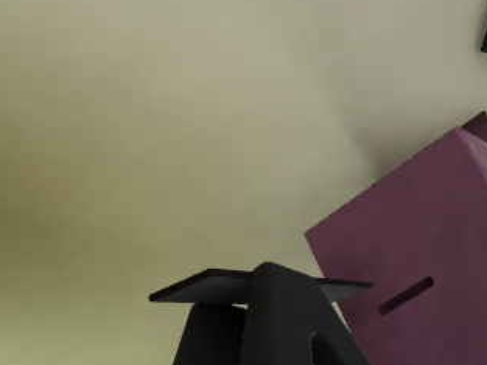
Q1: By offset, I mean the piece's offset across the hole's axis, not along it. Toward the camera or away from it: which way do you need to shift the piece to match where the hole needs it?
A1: Toward

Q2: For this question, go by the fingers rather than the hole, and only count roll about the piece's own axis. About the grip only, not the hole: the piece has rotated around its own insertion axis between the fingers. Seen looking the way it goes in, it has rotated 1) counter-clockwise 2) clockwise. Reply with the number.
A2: 2

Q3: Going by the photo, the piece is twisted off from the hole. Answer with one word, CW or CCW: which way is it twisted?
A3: CW
